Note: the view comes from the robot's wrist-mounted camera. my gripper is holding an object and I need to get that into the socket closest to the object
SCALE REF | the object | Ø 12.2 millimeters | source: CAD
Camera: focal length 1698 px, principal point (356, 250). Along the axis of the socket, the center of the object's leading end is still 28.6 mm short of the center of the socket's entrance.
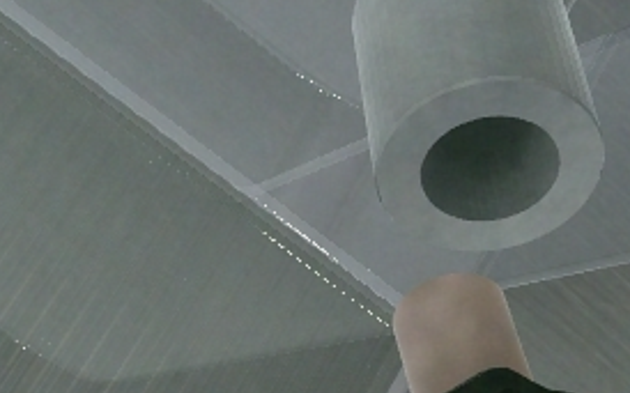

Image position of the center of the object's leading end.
(448, 312)
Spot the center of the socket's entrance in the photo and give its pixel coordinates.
(490, 170)
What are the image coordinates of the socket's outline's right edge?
(559, 156)
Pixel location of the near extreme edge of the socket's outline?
(480, 117)
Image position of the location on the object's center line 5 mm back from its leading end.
(459, 348)
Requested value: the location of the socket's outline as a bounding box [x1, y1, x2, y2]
[420, 116, 560, 221]
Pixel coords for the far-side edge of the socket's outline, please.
(499, 219)
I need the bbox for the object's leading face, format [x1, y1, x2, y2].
[392, 272, 504, 350]
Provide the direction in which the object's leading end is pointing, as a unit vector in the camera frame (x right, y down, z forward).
[-0.19, -0.72, 0.67]
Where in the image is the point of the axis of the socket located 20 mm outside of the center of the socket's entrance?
(516, 288)
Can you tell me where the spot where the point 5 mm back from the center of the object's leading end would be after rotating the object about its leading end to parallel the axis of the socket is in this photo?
(454, 347)
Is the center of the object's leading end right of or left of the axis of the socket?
left
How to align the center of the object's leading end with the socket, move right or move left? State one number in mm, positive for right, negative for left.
7.7
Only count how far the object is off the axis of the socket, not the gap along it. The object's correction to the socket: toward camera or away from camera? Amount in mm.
Away from camera, 7.6 mm.
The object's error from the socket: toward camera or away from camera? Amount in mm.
Toward camera, 7.6 mm.
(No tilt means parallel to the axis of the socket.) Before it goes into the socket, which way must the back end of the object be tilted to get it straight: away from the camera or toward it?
The back end must be tilted 3° toward the camera.
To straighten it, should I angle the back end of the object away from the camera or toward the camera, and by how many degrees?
Toward the camera, 3 degrees
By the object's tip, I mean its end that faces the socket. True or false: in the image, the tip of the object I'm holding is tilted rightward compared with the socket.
False
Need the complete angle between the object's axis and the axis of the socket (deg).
6°
